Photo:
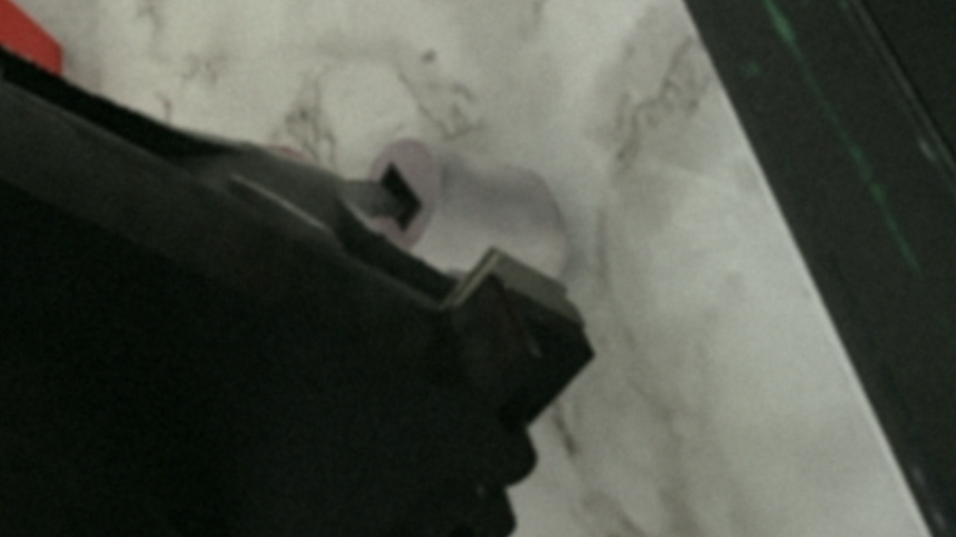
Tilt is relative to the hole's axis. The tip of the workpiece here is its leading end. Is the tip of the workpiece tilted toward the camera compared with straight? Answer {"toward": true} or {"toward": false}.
{"toward": false}
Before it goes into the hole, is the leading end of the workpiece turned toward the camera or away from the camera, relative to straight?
away
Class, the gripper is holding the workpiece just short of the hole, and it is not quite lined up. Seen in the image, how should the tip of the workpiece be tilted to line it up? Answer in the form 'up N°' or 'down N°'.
down 7°
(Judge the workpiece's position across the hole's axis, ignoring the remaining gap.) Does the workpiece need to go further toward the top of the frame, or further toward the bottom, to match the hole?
Further toward the top
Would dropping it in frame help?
No
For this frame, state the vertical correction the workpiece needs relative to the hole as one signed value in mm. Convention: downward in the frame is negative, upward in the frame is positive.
+0.8 mm
